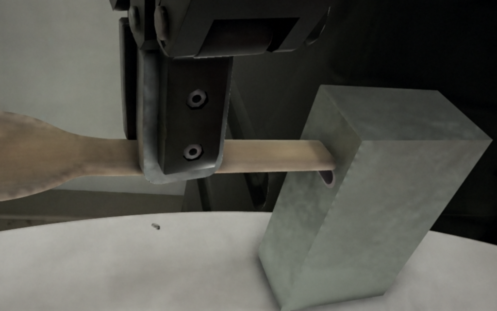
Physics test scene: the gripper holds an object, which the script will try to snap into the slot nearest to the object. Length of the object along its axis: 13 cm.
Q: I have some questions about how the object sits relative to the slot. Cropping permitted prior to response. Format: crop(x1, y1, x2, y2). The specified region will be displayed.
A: crop(190, 20, 390, 220)
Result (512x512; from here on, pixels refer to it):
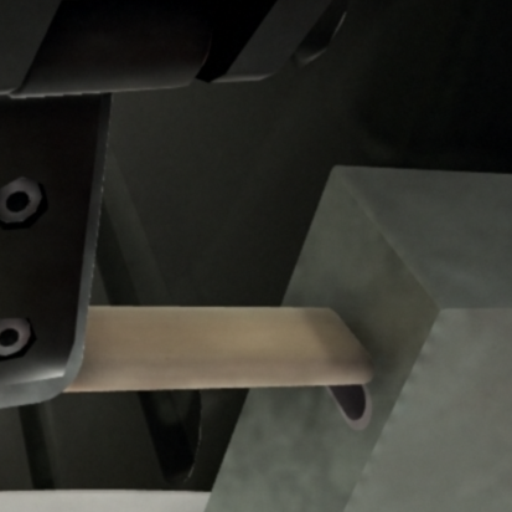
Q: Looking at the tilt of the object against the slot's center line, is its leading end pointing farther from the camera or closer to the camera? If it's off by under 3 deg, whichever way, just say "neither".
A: farther
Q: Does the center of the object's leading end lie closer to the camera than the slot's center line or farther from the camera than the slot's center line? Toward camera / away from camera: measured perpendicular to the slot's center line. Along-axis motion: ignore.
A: closer
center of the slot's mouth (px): (340, 378)
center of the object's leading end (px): (350, 345)
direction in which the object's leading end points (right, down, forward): [0.86, 0.00, 0.50]
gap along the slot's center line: 1.1 mm
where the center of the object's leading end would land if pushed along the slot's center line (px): (357, 345)
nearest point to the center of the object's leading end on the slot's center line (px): (333, 379)
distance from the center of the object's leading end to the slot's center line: 6.6 mm
